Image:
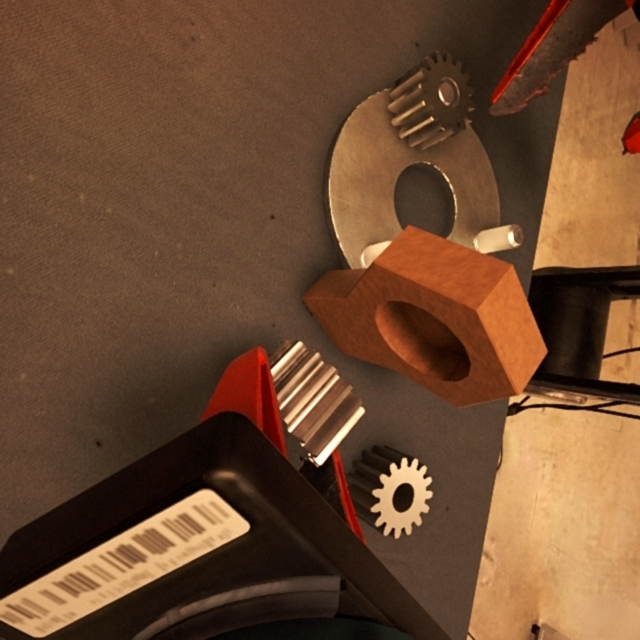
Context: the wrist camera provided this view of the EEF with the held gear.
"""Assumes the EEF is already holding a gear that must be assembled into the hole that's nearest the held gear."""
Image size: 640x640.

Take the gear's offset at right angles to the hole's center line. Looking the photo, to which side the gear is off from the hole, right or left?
Left
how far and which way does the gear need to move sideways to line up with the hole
19.8 mm right
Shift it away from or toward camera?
Toward
